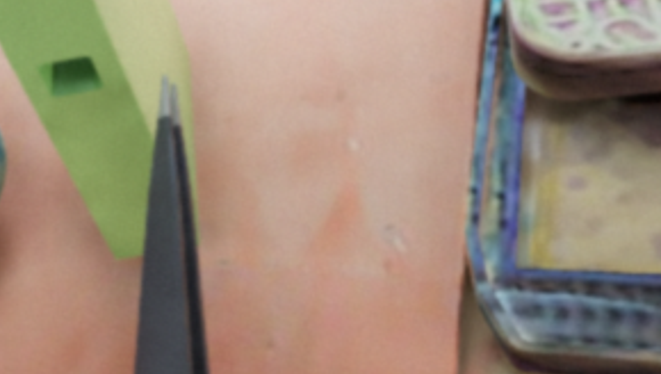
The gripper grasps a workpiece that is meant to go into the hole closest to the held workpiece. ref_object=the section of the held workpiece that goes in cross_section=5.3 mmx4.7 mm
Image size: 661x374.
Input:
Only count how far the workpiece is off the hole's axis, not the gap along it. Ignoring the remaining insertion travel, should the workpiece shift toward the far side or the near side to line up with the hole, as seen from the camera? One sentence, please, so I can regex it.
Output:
It should shift toward the far side.
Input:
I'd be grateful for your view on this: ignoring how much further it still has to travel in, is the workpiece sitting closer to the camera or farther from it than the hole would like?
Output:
closer
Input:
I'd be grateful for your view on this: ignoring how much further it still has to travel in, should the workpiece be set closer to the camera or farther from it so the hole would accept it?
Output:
farther
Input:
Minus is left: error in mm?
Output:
13 mm
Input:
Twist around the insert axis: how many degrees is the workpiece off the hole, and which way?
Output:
18.6°, counterclockwise
